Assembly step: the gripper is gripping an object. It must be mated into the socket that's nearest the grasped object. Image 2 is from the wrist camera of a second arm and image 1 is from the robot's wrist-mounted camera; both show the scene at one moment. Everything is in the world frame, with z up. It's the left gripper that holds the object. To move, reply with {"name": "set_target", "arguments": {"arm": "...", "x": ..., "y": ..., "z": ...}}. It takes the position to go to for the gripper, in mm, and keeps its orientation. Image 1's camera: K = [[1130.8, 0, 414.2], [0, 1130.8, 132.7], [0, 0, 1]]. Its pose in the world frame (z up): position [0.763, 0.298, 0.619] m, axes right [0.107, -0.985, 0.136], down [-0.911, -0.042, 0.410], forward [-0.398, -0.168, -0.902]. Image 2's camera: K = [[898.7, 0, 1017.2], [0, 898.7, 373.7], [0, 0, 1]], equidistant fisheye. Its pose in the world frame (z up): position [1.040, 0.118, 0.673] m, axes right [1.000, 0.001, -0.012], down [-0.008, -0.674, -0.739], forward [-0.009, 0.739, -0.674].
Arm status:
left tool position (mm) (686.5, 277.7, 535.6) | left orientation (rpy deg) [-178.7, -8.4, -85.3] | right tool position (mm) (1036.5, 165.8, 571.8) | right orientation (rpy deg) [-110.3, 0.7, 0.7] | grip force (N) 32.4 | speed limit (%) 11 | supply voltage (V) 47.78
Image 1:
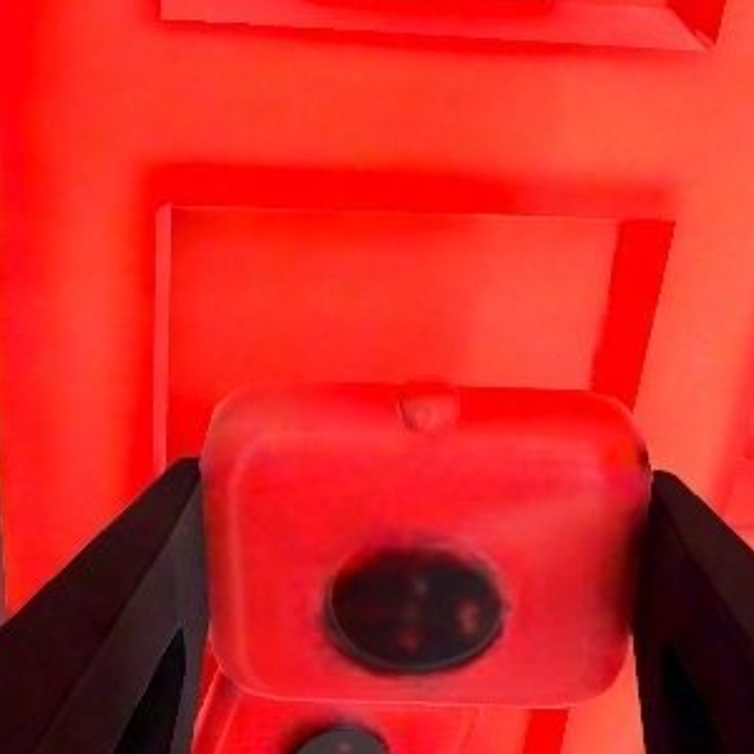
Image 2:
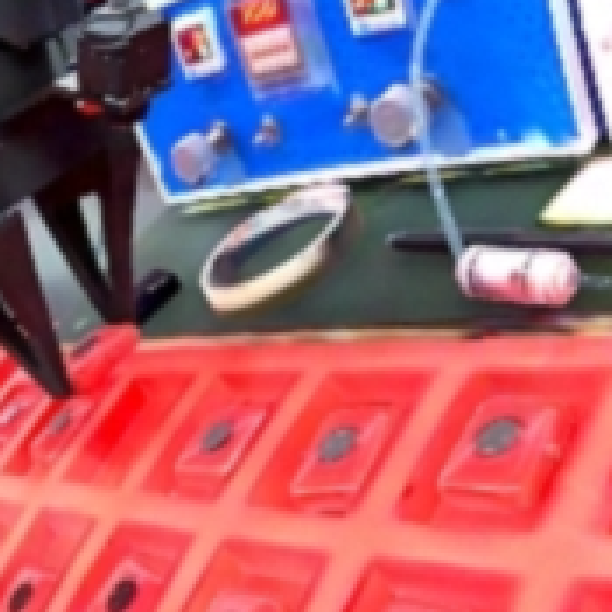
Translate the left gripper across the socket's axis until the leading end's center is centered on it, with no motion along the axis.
{"name": "set_target", "arguments": {"arm": "left", "x": 681.6, "y": 275.0, "z": 535.6}}

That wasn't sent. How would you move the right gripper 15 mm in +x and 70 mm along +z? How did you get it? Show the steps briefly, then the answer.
Now at (1036.5, 165.8, 571.8)
Move by (15.0, 0.0, 70.0)
x: 1036.5 + 15.0 = 1051.5
y: 165.8 + 0.0 = 165.8
z: 571.8 + 70.0 = 641.8
So: {"name": "set_target", "arguments": {"arm": "right", "x": 1051.5, "y": 165.8, "z": 641.8}}
